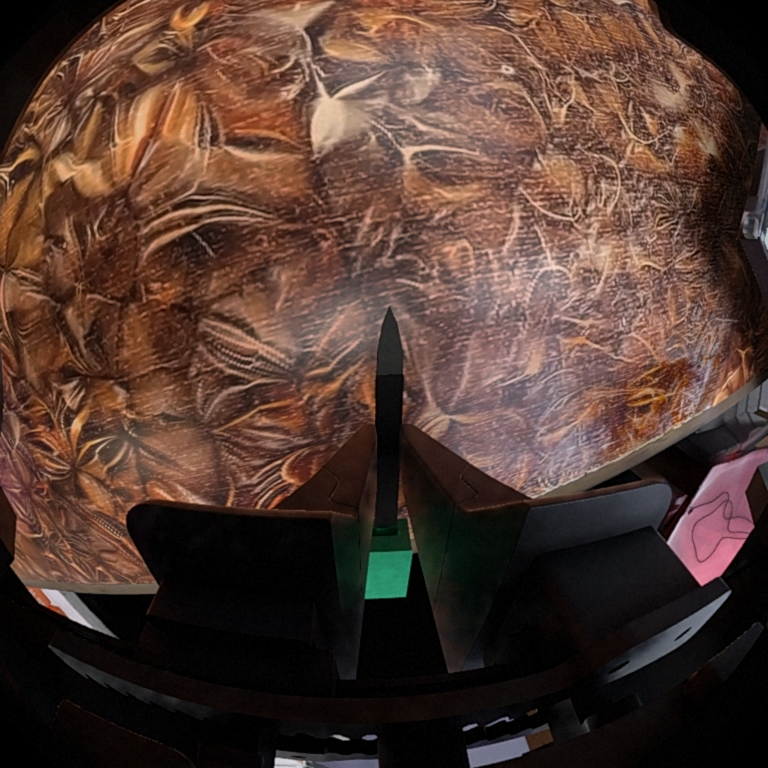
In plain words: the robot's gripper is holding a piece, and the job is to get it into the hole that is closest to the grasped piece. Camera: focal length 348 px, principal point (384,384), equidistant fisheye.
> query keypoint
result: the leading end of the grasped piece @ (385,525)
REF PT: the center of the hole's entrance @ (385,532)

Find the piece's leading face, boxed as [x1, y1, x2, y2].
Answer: [374, 523, 396, 528]

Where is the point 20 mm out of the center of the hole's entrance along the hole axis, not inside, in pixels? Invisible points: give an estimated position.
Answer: (386,496)

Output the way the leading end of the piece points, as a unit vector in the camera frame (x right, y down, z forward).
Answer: [-0.02, 0.93, 0.36]

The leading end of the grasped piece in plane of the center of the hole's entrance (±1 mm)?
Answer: yes

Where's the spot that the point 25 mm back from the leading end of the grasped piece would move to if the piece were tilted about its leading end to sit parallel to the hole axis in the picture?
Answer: (387,479)

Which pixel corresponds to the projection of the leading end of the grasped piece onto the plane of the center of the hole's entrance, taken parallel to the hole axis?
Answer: (385,526)

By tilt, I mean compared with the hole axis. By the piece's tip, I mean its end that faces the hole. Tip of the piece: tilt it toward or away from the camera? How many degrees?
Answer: Away, 8.3°

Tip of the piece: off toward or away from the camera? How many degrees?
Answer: Toward, 8.3°

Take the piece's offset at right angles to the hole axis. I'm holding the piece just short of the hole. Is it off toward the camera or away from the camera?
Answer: It's off away from the camera.

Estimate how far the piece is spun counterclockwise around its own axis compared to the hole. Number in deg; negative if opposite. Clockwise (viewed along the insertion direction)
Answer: 8.5

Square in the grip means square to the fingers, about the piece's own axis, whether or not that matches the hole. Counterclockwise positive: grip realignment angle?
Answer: -9.1°

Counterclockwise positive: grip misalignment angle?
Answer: +9.1°

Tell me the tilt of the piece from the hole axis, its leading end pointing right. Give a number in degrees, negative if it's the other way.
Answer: 0.3
